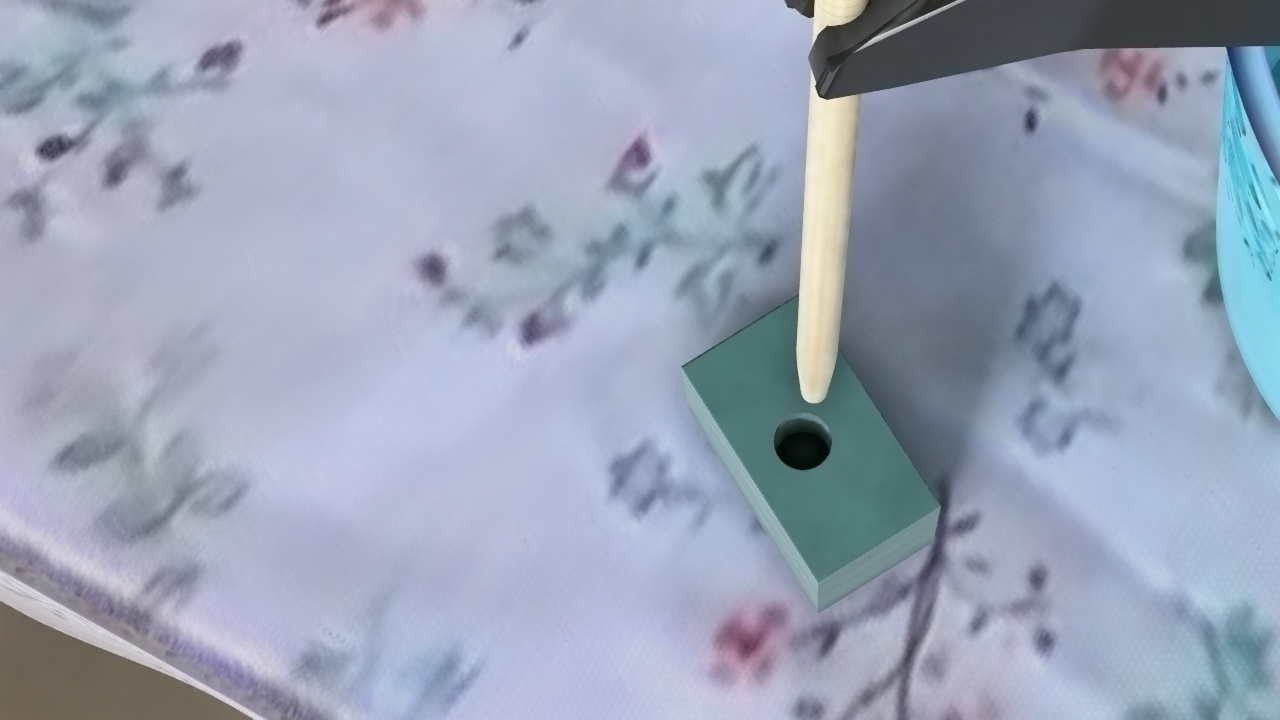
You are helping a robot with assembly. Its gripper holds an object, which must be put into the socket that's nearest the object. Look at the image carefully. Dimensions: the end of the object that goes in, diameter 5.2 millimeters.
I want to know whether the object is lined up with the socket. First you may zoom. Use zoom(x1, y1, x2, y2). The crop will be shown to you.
zoom(660, 280, 900, 520)
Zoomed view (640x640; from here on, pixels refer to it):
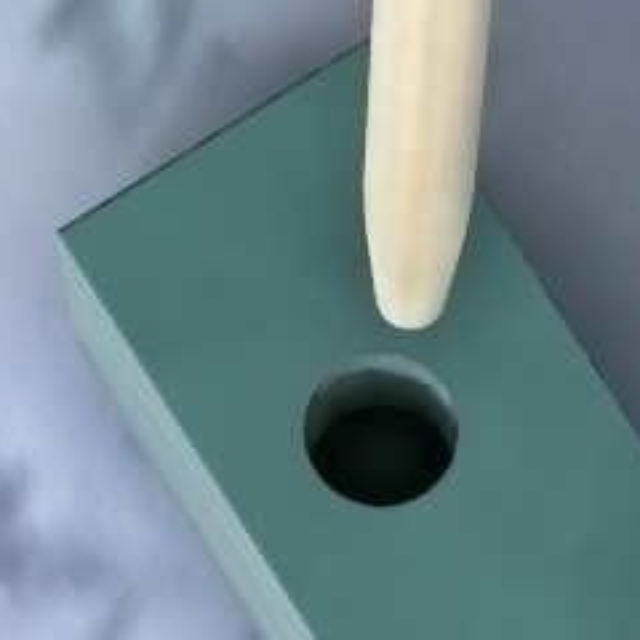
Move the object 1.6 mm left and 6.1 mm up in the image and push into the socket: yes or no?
No. That move goes the wrong way. Tilt the object's rear end 4 deg down in the image, pivoting on its bottom. Move the object 1.6 mm left and 6.1 mm down in the image. Then guide it straight in.
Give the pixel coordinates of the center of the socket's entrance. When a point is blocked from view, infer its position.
(380, 430)
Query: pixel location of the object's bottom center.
(410, 299)
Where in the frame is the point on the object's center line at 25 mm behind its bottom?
(419, 180)
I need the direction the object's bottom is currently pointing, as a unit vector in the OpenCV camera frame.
[0.02, 0.25, 0.97]
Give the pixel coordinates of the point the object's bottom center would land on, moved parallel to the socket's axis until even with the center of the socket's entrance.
(410, 318)
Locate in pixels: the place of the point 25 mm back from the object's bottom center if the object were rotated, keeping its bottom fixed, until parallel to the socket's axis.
(410, 214)
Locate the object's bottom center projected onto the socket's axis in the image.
(380, 412)
